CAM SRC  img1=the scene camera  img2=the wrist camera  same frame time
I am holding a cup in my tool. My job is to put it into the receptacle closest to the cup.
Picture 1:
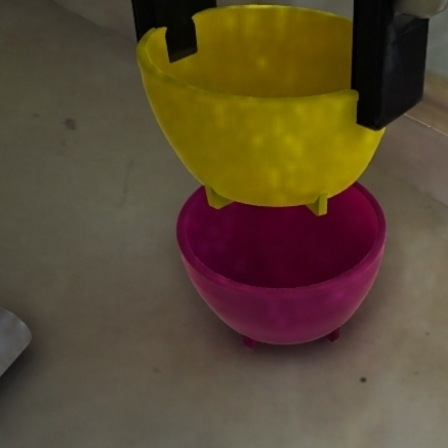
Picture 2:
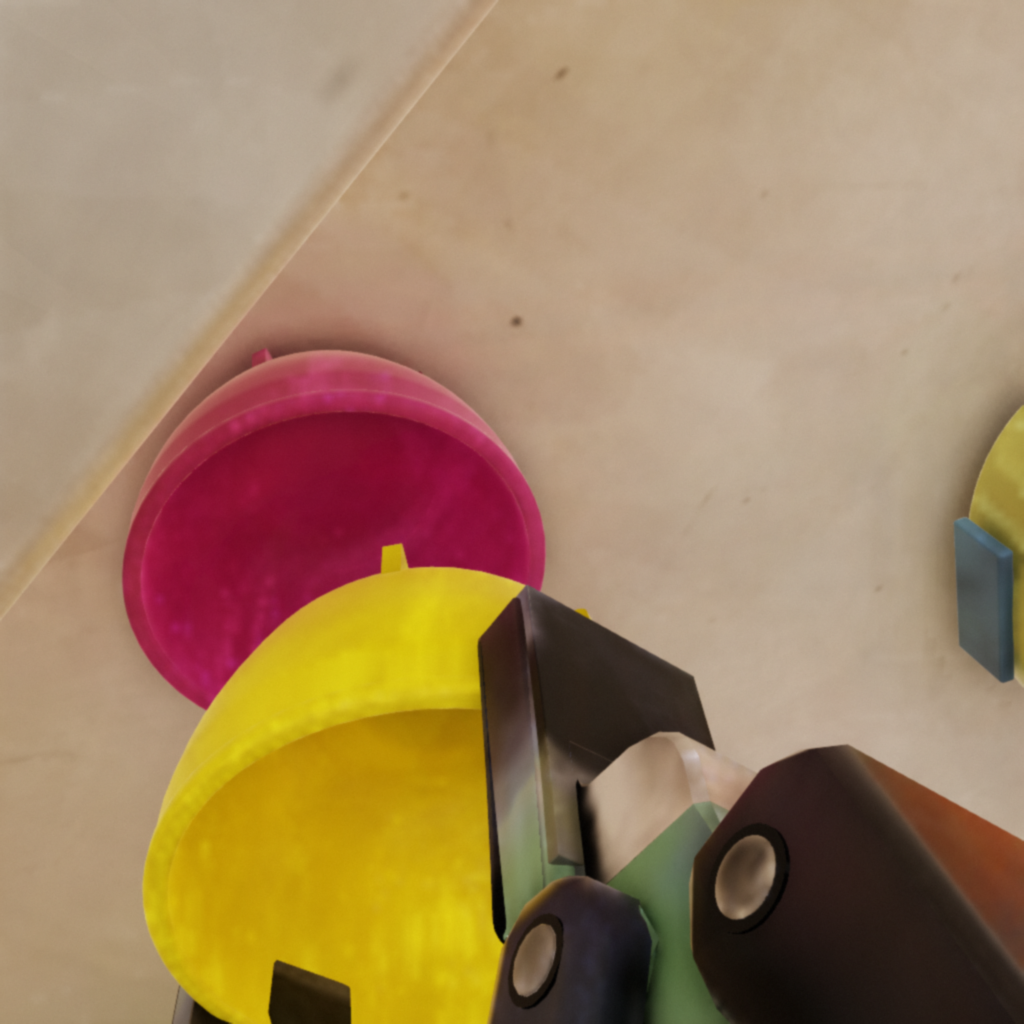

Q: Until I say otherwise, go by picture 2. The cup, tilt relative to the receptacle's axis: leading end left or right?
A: Right

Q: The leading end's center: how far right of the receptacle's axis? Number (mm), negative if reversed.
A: 8.6

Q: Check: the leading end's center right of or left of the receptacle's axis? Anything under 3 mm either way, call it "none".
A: Right

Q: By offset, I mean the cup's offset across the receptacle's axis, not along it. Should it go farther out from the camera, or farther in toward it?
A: Farther in toward the camera, 0.9 mm.

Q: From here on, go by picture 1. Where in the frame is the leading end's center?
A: (280, 175)

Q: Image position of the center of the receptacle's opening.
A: (284, 221)

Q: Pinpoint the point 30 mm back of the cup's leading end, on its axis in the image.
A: (273, 65)

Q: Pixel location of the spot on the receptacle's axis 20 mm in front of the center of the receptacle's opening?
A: (280, 165)

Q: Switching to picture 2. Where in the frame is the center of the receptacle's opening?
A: (342, 583)

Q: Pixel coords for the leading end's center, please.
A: (429, 683)

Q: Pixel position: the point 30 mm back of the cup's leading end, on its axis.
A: (437, 873)

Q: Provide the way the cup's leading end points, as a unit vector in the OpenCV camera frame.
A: [-0.08, -0.55, 0.83]

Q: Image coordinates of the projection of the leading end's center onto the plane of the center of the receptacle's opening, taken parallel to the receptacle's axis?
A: (403, 576)

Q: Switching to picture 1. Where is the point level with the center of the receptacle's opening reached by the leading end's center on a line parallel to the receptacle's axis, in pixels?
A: (284, 241)

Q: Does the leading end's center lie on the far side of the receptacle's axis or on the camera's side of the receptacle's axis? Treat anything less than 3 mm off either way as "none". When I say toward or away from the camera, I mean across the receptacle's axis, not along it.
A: Camera's side

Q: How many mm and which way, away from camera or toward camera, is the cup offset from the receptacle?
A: 8.6 mm toward the camera.

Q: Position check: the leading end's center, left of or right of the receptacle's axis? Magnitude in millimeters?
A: Left, 0.3 mm

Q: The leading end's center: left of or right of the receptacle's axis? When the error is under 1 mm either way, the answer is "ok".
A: ok
